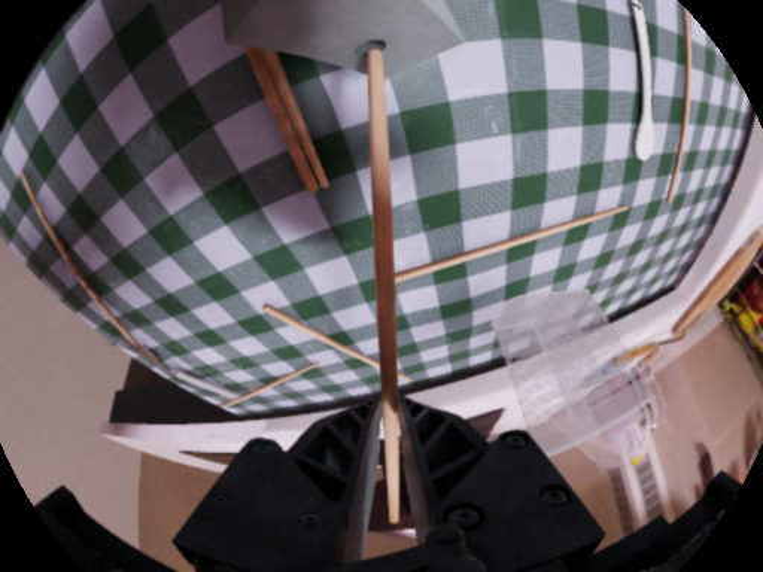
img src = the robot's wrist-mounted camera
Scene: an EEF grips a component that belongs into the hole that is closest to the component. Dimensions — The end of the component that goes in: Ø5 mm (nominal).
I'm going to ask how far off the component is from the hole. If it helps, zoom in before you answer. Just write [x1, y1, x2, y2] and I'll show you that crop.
[300, 0, 450, 150]
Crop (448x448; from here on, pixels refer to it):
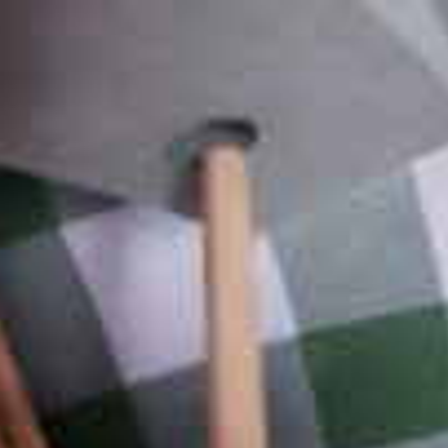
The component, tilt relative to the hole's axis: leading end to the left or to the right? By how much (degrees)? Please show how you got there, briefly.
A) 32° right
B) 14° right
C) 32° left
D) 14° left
Leading end at [223, 151]
30 mm back along its center line: [237, 432]
If it were straight, that would be at [315, 415]
The difference has a component of 81.0 px to the left
At about 10.87 px/mm, that's 81.0 / 10.87 = 7.5 mm
Its rear end leans asin(7.5 / 30) = 14° that way, so its leading end points to the right
So: B
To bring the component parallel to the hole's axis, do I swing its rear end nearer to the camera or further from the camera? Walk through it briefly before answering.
If it were straight, the component would be seen about 58° from end-on
It's seen about 63° from end-on
Its rear end leans 63 - 58 = 5° further from the camera, so its leading end points nearer to the camera
So: Nearer
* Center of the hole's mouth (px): [210, 144]
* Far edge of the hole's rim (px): [219, 165]
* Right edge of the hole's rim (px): [257, 131]
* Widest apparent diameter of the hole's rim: 96 px
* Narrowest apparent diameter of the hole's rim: 46 px
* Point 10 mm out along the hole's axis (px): [239, 221]
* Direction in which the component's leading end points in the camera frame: [-0.04, -0.93, -0.35]
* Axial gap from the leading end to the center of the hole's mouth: 2.5 mm
